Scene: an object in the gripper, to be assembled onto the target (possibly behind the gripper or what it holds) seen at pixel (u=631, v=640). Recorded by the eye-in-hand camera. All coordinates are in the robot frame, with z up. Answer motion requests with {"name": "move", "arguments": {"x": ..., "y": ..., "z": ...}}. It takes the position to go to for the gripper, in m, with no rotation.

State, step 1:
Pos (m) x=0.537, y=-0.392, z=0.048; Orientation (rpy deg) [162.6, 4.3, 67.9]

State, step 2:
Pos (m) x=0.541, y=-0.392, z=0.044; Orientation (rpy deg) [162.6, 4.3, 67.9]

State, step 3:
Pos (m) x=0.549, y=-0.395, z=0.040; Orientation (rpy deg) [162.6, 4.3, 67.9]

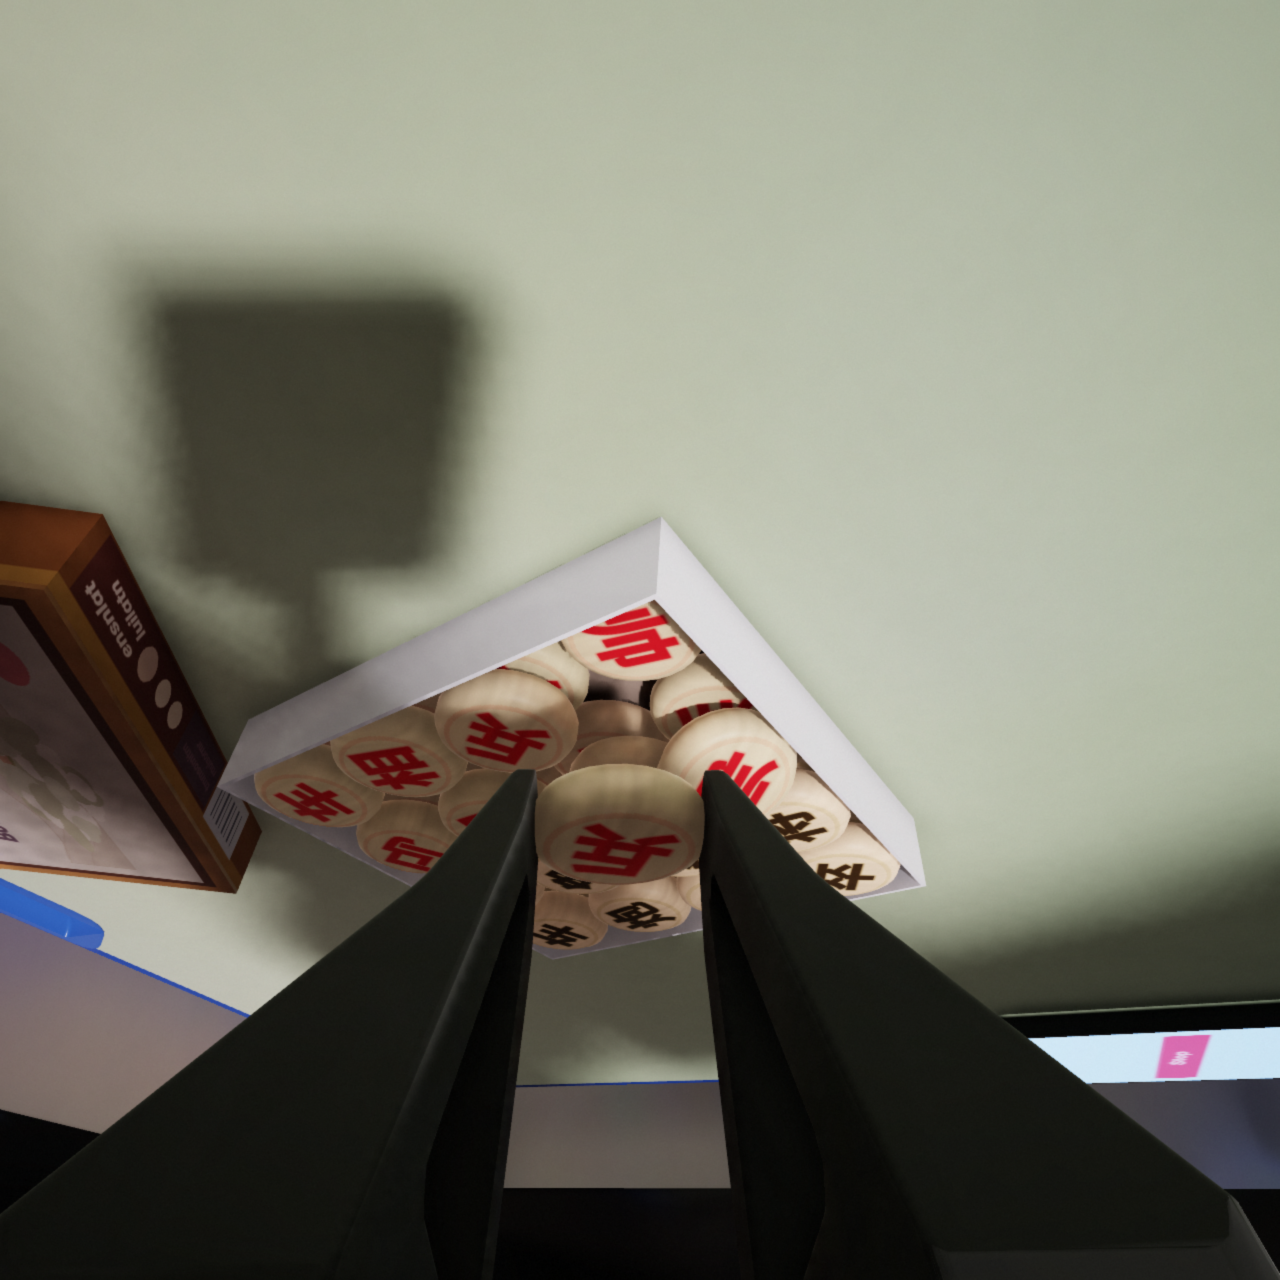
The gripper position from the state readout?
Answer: x=0.549, y=-0.395, z=0.040

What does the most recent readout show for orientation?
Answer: [162.6, 4.3, 67.9]

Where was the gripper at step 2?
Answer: x=0.541, y=-0.392, z=0.044

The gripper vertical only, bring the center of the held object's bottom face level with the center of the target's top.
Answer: {"name": "move", "arguments": {"x": 0.549, "y": -0.395, "z": 0.011}}
